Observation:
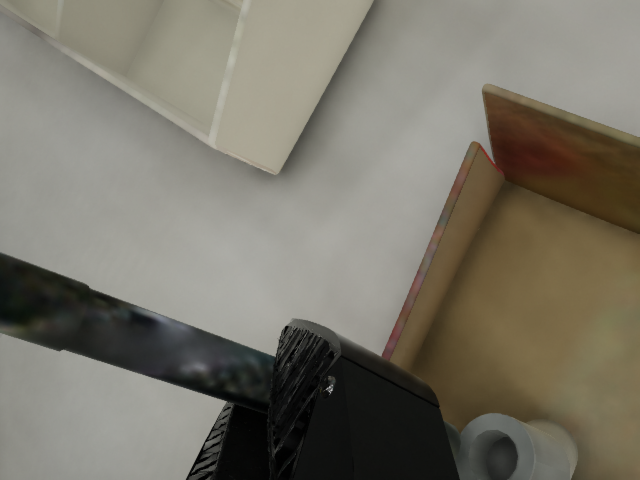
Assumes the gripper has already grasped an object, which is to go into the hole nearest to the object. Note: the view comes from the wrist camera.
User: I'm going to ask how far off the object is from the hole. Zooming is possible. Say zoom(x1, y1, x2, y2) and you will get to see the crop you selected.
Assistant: zoom(310, 250, 540, 480)
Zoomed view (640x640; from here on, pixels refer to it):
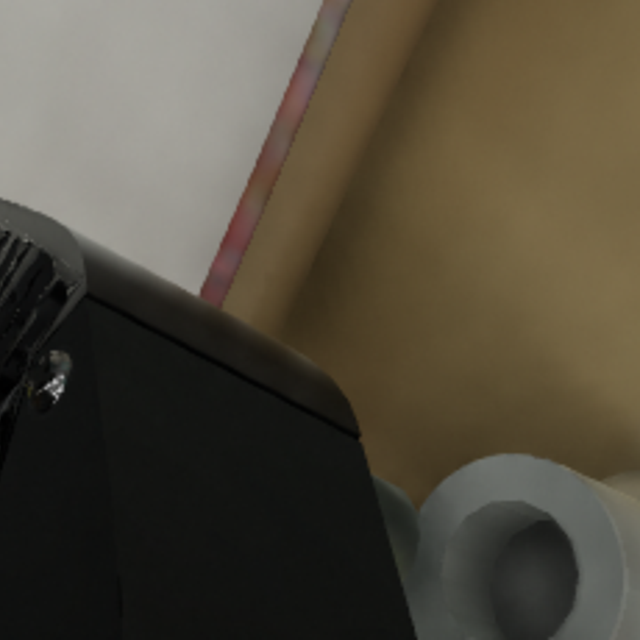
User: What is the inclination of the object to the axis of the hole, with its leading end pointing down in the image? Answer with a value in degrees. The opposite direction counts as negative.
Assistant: 0
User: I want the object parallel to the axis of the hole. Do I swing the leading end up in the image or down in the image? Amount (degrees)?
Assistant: 0°
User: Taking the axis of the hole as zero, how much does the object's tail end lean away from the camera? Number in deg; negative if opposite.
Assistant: 15
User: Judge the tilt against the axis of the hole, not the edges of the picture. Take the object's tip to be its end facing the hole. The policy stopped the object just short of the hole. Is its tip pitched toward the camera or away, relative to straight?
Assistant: Its tip is pitched toward the camera.
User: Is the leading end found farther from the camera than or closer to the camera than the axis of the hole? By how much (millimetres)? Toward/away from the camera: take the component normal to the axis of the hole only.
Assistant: Farther, 14.5 mm
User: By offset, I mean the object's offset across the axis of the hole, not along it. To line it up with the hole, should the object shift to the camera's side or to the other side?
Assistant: the camera's side
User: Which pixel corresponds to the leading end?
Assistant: (382, 545)
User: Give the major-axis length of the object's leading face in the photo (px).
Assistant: 123 px
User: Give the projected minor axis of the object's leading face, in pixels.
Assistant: 87 px
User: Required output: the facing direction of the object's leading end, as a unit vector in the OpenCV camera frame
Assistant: [0.78, 0.38, 0.49]
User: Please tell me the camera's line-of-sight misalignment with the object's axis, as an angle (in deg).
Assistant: 45°
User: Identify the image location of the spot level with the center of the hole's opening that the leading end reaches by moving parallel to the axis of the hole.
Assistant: (389, 547)
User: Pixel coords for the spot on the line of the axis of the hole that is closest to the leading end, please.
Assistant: (501, 572)
